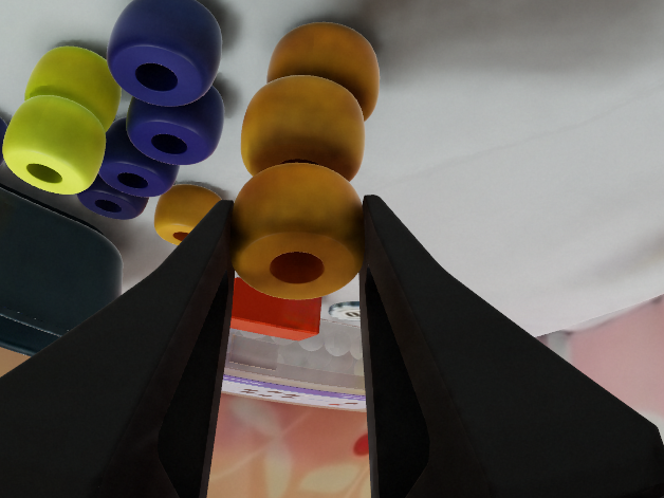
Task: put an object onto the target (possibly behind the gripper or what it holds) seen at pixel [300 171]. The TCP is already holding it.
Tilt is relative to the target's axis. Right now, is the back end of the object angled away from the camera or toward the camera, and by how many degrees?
Toward the camera, 17 degrees

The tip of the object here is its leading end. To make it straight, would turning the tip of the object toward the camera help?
Yes

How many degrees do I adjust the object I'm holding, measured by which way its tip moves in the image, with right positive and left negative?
3°

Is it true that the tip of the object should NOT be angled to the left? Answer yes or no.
yes

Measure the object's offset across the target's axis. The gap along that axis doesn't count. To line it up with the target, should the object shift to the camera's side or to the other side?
the camera's side

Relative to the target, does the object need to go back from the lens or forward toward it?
Forward toward the lens, 2.2 mm.

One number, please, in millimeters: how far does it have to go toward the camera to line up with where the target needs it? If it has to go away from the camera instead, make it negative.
+2.2 mm
